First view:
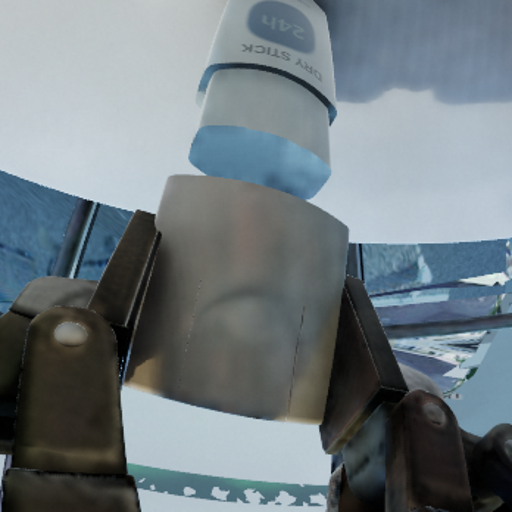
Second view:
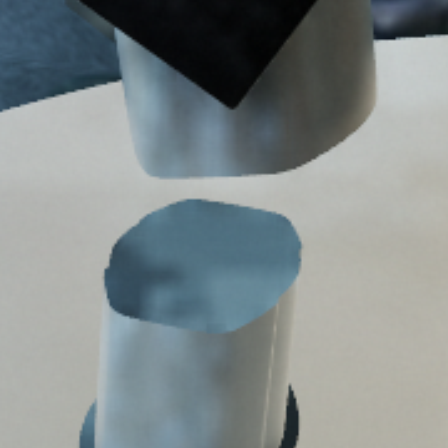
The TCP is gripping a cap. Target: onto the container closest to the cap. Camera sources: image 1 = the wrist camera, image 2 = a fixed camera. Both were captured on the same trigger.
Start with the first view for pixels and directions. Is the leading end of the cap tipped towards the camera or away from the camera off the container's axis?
towards
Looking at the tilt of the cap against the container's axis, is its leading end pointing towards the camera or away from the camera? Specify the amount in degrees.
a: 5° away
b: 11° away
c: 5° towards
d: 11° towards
d
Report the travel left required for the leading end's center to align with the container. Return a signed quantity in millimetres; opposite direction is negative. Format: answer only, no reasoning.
0
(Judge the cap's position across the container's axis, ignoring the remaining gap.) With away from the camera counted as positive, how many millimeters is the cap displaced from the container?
-5 mm
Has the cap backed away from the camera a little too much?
No
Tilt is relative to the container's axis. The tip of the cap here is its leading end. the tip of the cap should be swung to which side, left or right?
left
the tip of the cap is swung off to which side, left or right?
right
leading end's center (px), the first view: [254, 214]
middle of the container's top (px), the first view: [259, 166]
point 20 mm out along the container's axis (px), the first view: [253, 224]
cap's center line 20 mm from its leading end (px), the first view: [238, 295]
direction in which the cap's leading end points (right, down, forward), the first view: [0.18, -0.93, 0.32]
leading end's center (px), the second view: [257, 115]
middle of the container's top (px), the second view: [206, 257]
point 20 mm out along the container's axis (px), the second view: [217, 119]
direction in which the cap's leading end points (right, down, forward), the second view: [0.14, 0.91, 0.40]
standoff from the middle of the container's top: 21 mm
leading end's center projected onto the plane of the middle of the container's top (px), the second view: [242, 259]
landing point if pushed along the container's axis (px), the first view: [261, 153]
